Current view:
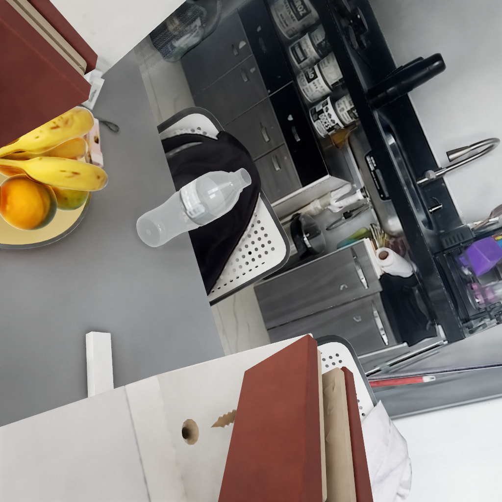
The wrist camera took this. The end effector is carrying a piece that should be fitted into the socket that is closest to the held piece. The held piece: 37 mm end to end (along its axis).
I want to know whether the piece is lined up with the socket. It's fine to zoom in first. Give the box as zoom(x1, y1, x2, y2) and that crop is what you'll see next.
zoom(150, 370, 250, 470)
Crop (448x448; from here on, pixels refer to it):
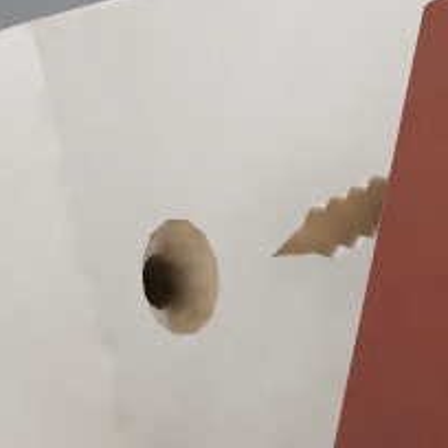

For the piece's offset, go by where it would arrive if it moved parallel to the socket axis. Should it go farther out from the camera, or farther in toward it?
Farther out from the camera, 2.6 mm.

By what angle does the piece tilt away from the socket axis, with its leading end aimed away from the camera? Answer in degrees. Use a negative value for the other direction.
-2
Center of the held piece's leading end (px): x=271, y=256
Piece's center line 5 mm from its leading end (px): x=326, y=229
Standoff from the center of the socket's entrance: 10.7 mm
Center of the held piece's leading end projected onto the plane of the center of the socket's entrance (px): x=155, y=283
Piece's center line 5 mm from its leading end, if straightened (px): x=328, y=243
